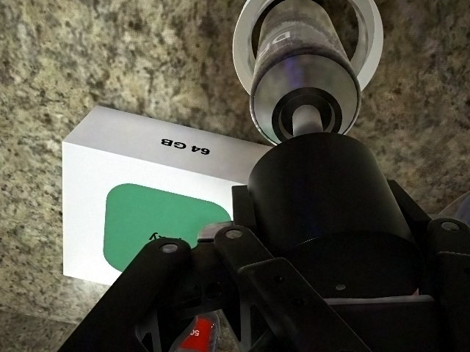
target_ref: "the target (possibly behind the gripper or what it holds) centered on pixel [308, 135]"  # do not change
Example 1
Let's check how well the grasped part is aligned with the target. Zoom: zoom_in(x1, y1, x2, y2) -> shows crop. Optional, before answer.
zoom_in(220, 100, 400, 280)
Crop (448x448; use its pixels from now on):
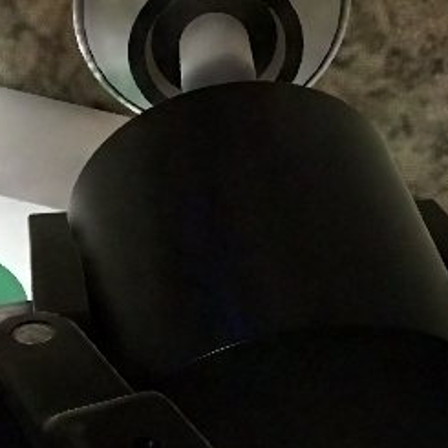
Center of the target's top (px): (219, 87)
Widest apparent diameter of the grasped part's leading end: 333 px
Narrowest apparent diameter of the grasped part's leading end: 235 px
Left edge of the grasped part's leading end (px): (69, 243)
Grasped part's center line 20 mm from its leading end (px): (255, 307)
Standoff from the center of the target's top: 14.4 mm
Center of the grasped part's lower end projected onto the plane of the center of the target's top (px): (223, 166)

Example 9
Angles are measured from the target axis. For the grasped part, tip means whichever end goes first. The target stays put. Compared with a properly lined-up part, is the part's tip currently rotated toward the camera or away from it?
The tip is rotated 10° toward the camera.

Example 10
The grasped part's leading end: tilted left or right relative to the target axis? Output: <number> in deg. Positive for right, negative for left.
-6

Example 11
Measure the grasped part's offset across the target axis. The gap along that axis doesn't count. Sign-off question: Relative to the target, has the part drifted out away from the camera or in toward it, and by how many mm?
Out away from the camera, 14.9 mm

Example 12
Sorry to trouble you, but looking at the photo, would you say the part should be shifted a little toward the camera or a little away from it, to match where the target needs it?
toward
